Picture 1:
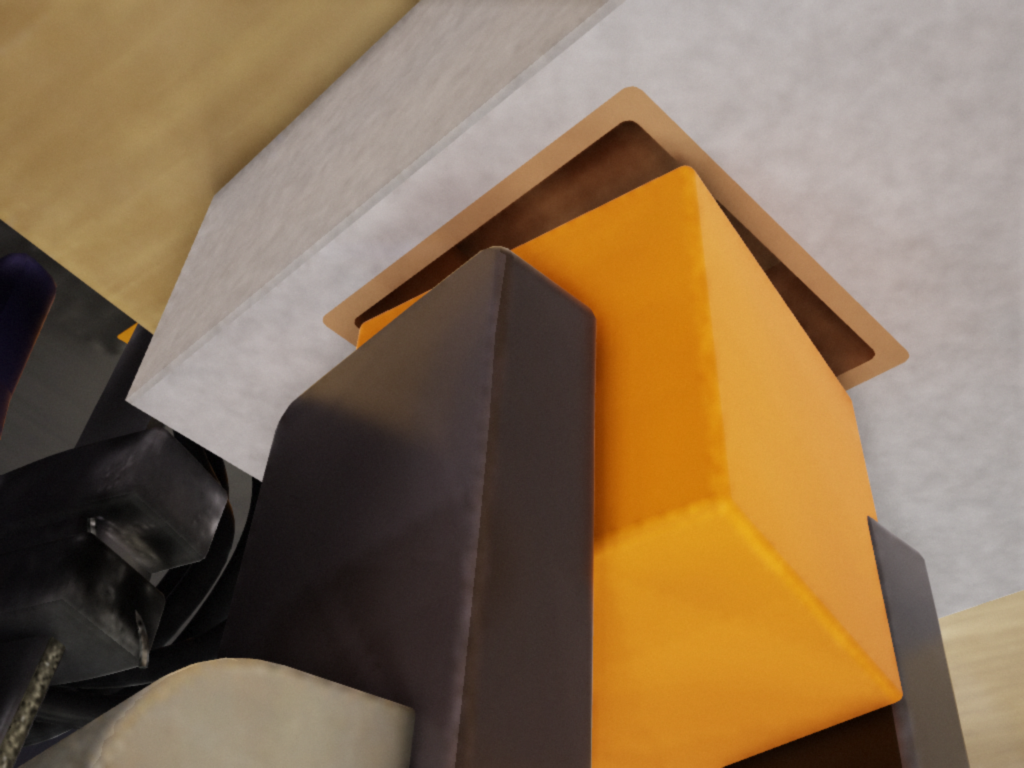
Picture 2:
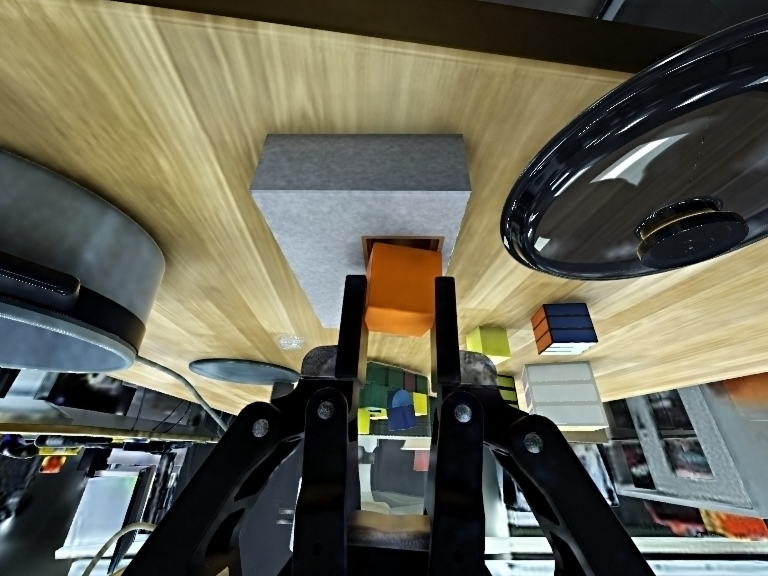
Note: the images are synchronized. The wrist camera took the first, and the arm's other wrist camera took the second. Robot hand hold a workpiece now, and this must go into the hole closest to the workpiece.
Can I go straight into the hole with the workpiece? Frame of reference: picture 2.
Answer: Not yet. Tilt the workpiece's tail end 2.5° to the right and 2.7° nearer to the camera, pivoting on its leading end. Turn it 11.2° anticlockwise, as seen from its tail end. Then guide it straight in.

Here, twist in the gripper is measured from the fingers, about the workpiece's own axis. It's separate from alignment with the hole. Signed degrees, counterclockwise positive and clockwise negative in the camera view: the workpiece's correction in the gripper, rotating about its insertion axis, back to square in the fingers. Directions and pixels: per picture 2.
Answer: 13.0°

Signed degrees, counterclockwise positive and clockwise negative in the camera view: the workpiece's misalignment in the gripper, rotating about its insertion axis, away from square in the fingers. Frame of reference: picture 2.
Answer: -13.0°
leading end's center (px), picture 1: (611, 360)
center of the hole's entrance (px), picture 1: (610, 338)
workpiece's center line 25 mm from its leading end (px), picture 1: (620, 675)
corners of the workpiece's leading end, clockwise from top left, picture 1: (356, 321), (689, 157), (853, 398), (554, 507)
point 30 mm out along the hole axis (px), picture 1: (586, 721)
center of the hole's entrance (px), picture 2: (401, 259)
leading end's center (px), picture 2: (400, 263)
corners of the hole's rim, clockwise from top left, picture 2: (366, 238), (439, 239), (430, 277), (370, 276)
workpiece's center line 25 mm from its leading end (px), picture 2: (398, 322)
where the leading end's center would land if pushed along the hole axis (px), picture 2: (400, 259)
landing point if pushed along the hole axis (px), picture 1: (612, 341)

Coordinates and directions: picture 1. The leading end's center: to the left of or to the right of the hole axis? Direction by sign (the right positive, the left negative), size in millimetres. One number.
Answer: 0.2
